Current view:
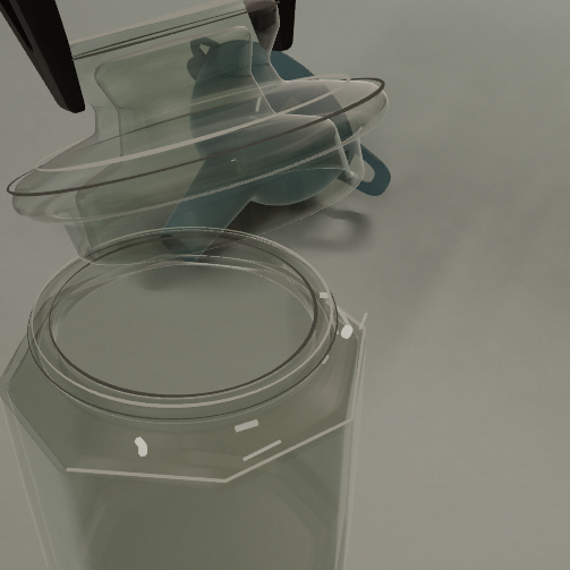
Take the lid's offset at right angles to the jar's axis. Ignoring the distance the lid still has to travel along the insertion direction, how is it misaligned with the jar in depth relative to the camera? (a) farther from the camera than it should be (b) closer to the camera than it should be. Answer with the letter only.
b
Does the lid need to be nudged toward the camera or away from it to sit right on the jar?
Away from it
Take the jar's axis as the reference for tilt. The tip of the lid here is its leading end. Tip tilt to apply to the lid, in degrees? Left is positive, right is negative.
+14°
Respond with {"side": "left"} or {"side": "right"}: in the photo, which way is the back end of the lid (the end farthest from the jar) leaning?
{"side": "left"}
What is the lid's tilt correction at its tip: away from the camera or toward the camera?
The tip needs 20° away from the camera.
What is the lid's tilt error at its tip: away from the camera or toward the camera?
The tip is off by 20° toward the camera.
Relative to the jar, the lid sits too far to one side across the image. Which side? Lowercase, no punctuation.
right
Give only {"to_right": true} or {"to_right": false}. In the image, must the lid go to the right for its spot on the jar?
{"to_right": false}
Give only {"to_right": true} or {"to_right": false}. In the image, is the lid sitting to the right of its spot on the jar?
{"to_right": true}
